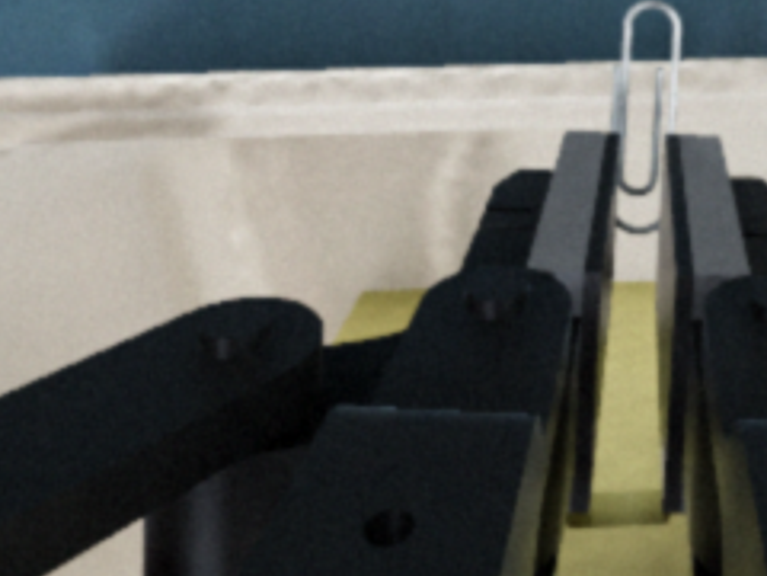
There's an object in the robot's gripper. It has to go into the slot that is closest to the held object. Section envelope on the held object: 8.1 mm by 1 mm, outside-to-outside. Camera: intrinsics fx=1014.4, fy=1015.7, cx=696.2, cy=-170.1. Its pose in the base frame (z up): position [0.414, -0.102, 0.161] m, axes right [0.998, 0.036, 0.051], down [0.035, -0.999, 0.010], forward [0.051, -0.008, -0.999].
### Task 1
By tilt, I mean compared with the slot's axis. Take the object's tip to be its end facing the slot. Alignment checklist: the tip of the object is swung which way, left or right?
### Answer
left
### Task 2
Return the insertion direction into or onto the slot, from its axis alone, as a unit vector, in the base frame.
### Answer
[0.04, -1.00, 0.00]
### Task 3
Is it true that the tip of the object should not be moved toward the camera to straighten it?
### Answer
No
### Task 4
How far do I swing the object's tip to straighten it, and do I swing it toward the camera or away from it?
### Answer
7°, toward the camera
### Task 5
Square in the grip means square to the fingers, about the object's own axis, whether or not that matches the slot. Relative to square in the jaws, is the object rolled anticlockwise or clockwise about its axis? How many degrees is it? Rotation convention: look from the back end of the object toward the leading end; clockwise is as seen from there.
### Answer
clockwise, 5°
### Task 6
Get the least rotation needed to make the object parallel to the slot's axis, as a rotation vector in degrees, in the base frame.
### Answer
[-7, 0, 4]
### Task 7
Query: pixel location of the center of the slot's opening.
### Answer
(617, 508)
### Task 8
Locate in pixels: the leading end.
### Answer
(636, 234)
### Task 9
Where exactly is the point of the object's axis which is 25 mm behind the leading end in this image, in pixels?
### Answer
(648, 40)
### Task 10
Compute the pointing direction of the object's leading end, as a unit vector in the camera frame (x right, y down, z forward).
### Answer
[-0.06, 0.99, 0.13]
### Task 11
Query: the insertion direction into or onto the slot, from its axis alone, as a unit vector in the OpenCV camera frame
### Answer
[0.01, 1.00, 0.01]
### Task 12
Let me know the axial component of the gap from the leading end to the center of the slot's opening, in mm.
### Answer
34 mm
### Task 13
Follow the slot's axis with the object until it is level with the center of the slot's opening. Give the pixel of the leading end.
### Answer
(638, 510)
